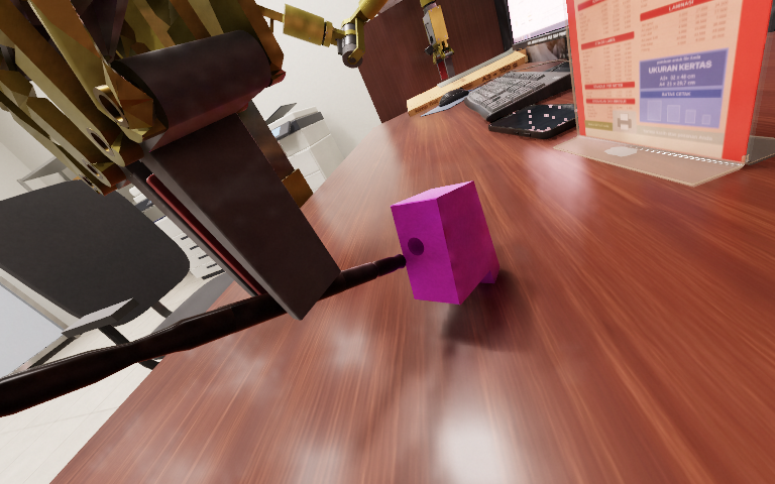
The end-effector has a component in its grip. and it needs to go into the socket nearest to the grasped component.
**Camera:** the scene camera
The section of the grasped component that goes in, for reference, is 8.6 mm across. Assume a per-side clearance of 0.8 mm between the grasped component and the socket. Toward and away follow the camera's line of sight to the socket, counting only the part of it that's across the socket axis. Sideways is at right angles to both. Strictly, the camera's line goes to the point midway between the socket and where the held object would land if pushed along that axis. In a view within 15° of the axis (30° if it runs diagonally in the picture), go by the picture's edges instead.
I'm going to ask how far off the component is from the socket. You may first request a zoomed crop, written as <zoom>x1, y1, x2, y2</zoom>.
<zoom>350, 220, 460, 330</zoom>
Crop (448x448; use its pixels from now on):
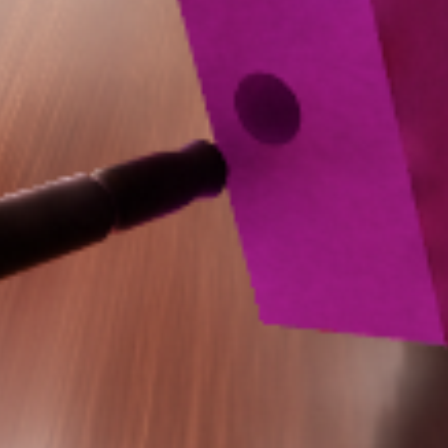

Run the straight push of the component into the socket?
Not yet. Tilt the component's back end 9° toward the bottom of the picture and 5° further from the camera, pivoting on its leading end. Move the component 2.1 mm toward the top of the picture and 11.5 mm nearer to the camera. Then guide it straight in.
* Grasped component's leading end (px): [207, 167]
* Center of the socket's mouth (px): [267, 109]
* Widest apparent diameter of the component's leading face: 61 px
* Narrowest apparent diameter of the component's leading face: 46 px
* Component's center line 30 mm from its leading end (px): [51, 221]
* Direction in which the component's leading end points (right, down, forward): [0.64, -0.16, 0.75]
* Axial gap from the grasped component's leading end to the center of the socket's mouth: 3.4 mm
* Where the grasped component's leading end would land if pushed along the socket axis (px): [222, 158]
